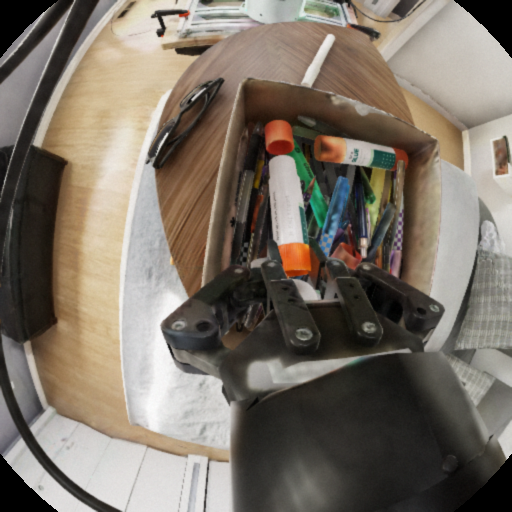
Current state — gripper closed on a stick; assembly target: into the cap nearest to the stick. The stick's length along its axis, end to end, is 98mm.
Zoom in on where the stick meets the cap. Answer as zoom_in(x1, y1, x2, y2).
zoom_in(230, 110, 380, 260)
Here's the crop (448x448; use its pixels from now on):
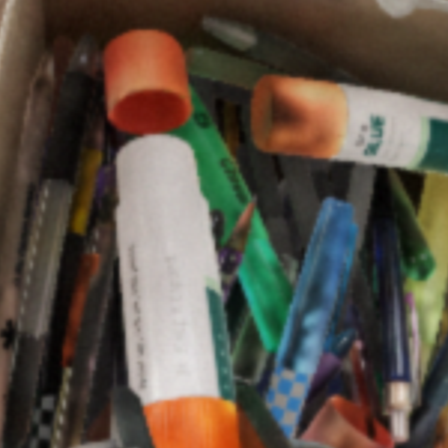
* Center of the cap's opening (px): (150, 112)
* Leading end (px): (155, 160)
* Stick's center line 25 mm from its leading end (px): (164, 228)
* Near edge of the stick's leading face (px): (152, 134)
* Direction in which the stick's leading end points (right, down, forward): [-0.04, -0.96, 0.28]
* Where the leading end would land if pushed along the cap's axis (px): (149, 112)
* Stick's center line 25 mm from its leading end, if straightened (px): (162, 234)

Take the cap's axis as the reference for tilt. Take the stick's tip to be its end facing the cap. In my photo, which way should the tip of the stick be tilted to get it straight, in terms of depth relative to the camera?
Toward the camera

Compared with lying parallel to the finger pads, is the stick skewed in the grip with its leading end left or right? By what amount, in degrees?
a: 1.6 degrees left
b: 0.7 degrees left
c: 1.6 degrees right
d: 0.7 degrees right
a
